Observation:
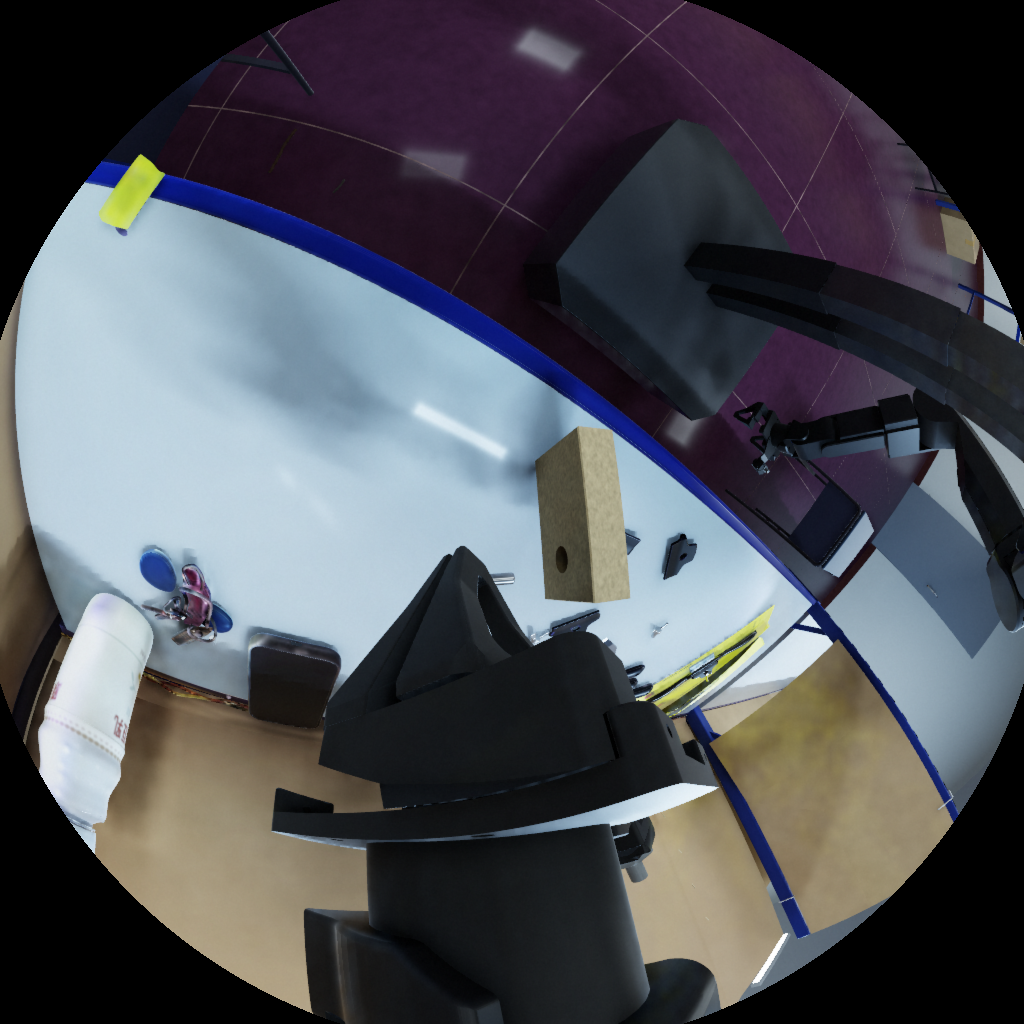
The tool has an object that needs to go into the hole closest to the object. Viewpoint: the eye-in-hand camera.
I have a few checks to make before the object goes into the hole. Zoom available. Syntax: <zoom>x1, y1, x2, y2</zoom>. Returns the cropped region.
<zoom>460, 500, 620, 660</zoom>
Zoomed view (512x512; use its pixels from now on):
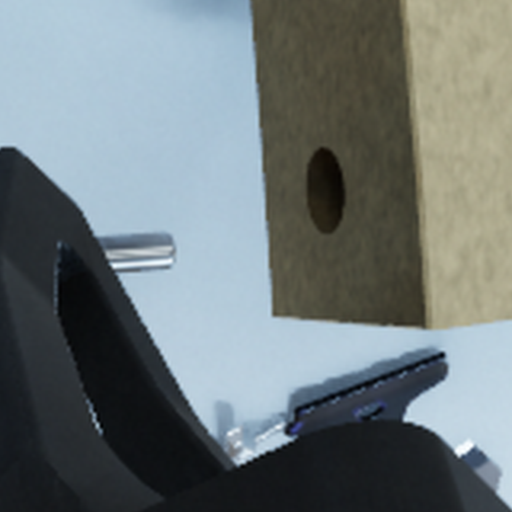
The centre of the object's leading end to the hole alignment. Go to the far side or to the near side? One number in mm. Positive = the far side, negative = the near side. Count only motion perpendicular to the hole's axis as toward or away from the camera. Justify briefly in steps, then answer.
Leading end at (171, 250), hole at (324, 190)
Gap along the axis ≈ 28.2 mm
Pushed straight in, it lands at (366, 235)
Its miss has a component of 38.7 px to the near side
Scale that way ≈ 3.2 px/mm
Offset = 38.7 / 3.2 = 12.1 mm
So: 12.1
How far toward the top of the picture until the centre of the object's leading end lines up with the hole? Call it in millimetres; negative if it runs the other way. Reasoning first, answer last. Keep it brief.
Leading end at (171, 250), hole at (324, 190)
Gap along the axis ≈ 28.2 mm
Pushed straight in, it lands at (366, 235)
Its miss has a component of 47.5 px toward the bottom of the picture
Scale that way ≈ 7.02 px/mm
Offset = 47.5 / 7.02 = 6.8 mm
So: 6.8
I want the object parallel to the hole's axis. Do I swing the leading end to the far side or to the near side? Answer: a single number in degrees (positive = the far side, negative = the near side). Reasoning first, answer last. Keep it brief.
If it were straight, the object would be seen about 71° from end-on
It's seen about 74° from end-on
Its tail end leans 74 - 71 = 3° to the far side, so its leading end points to the near side
So: 3
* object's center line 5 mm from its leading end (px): (134, 252)
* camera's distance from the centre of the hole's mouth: 17.6 cm
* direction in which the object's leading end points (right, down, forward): [0.96, -0.02, 0.27]
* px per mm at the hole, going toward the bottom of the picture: 6.8
